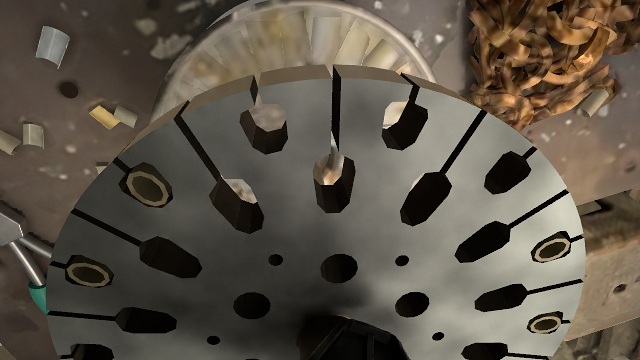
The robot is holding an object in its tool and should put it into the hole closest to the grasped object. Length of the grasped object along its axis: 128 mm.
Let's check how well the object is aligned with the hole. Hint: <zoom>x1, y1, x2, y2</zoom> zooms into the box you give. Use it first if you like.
<zoom>250, 100, 380, 230</zoom>
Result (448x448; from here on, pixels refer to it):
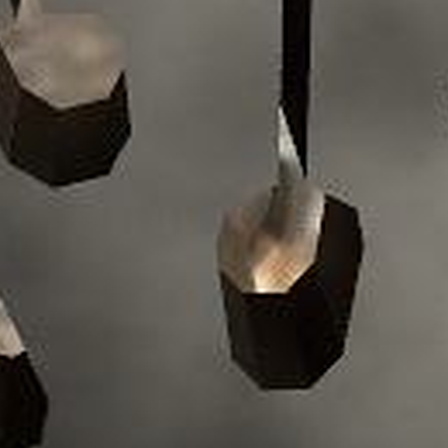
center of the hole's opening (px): x=193, y=203
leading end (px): x=196, y=252
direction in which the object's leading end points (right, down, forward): [-0.09, -0.46, 0.88]
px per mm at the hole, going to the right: 7.7
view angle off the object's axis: 27 deg
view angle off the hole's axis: 24 deg
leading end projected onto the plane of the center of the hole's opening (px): x=193, y=242

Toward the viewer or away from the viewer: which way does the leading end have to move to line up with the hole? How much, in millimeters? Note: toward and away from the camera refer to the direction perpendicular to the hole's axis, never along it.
toward, 5.4 mm

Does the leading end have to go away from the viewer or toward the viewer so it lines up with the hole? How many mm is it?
toward, 5.4 mm

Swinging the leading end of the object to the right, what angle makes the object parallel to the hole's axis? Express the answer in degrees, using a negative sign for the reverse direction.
-4

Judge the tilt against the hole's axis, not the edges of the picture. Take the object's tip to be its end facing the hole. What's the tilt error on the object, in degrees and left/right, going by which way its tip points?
4° right
